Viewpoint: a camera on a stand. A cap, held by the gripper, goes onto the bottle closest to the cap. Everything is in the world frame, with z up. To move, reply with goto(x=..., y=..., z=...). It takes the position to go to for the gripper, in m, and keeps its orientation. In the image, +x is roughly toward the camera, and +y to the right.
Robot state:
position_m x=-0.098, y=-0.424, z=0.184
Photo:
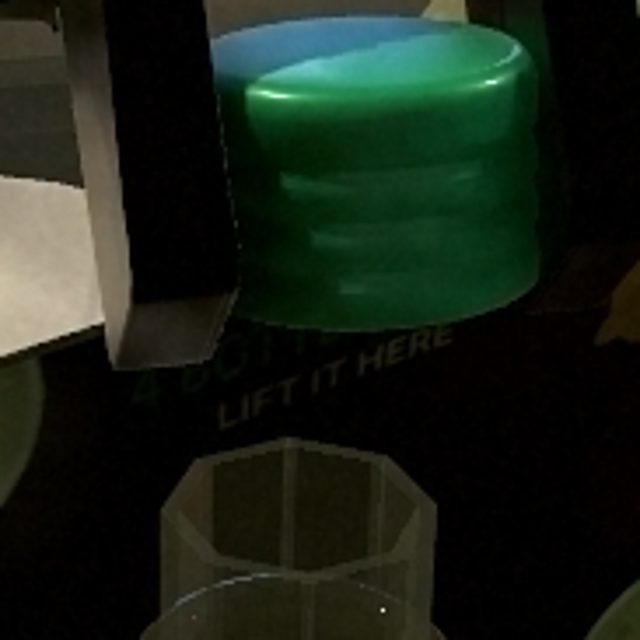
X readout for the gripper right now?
-0.098
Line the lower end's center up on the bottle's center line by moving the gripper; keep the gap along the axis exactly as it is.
goto(x=-0.095, y=-0.429, z=0.184)
